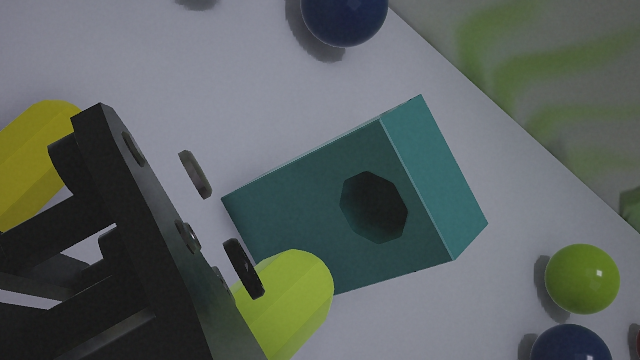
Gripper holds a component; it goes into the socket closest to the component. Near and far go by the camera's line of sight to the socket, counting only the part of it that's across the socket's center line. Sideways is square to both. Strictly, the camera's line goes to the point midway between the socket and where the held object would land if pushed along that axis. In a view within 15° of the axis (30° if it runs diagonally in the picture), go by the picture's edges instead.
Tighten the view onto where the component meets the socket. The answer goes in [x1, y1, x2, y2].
[230, 90, 500, 360]
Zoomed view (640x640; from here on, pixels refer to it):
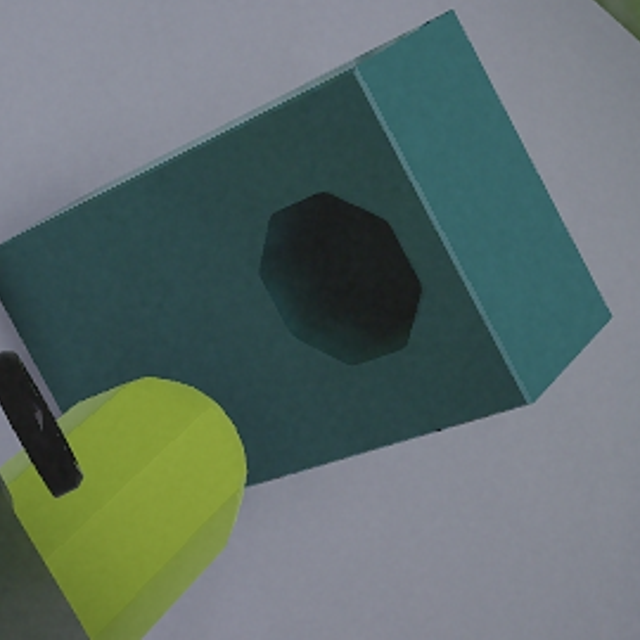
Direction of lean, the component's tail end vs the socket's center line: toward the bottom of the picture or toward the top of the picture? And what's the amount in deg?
2.9° down
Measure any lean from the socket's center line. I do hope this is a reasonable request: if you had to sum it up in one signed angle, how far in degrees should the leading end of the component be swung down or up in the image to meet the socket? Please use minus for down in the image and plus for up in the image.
-2.9°
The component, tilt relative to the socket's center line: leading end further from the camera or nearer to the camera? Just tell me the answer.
further
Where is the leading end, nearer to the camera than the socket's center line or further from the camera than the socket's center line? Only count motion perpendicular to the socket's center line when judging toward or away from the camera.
further
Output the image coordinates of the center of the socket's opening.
(337, 280)
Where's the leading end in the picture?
(185, 442)
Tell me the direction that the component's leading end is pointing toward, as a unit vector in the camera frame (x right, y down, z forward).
[0.49, -0.36, 0.79]
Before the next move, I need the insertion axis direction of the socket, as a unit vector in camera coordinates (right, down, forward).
[0.55, -0.36, 0.75]
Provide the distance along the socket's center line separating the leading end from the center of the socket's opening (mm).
28.1
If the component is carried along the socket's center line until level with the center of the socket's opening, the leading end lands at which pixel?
(325, 327)
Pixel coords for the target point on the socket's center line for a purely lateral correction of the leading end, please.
(195, 390)
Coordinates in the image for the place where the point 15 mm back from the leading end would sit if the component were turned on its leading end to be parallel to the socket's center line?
(94, 516)
